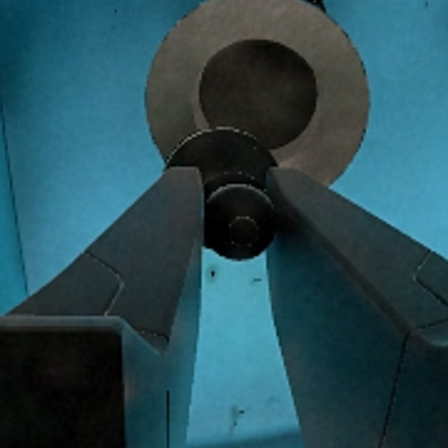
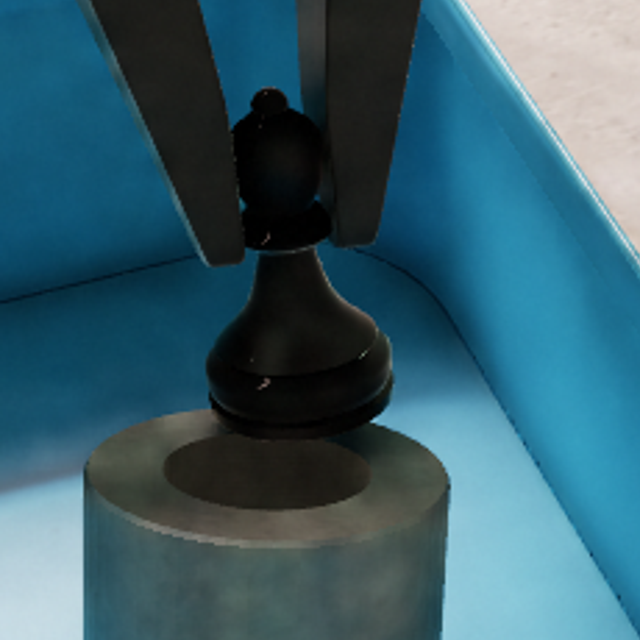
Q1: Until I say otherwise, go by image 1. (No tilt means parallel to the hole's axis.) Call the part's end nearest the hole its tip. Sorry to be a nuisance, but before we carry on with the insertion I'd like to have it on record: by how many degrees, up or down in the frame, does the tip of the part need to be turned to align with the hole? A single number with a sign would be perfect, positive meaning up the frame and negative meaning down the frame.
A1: +4°

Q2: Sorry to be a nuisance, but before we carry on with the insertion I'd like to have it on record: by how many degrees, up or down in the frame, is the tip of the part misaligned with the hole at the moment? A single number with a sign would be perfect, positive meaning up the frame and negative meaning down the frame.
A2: -4°

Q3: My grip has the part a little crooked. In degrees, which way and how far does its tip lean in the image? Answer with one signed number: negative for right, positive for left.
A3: 9°

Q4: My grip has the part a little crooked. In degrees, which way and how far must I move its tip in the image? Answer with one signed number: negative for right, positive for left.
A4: -9°

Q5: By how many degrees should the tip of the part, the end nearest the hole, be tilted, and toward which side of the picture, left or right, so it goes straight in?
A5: 9° to the right

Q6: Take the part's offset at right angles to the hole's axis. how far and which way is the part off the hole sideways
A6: 6 mm left

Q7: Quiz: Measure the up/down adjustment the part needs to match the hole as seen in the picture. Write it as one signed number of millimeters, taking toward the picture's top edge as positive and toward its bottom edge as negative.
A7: +13 mm
